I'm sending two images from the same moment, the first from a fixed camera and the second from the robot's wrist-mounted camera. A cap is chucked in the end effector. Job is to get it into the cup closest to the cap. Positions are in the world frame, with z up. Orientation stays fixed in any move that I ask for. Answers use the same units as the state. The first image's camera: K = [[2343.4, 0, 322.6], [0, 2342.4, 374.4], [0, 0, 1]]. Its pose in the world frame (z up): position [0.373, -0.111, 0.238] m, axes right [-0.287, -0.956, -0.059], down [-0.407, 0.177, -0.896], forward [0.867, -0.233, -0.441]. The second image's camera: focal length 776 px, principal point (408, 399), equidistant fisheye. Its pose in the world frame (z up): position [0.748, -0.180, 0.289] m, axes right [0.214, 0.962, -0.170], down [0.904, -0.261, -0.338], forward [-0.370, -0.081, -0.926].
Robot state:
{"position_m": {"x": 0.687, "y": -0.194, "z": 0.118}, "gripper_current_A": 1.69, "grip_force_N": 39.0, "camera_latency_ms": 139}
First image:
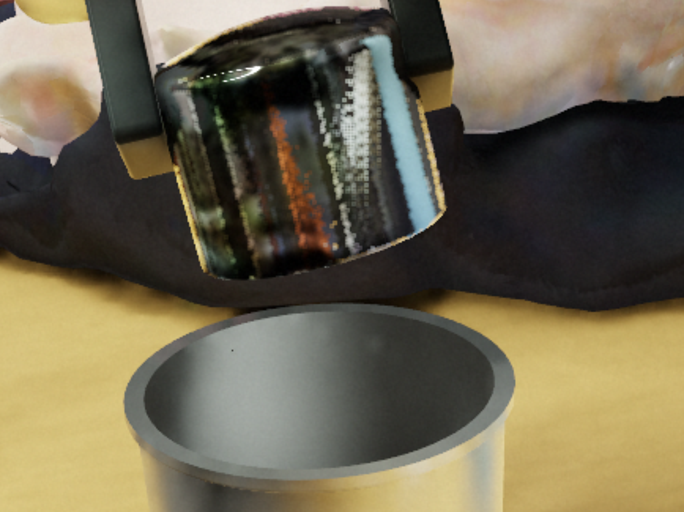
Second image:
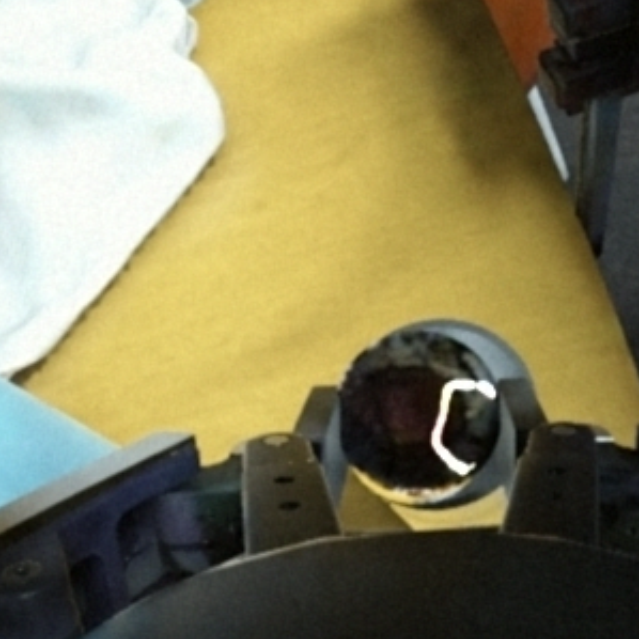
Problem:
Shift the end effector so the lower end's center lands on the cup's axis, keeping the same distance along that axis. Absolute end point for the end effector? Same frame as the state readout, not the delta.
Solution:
{"x": 0.676, "y": -0.189, "z": 0.118}
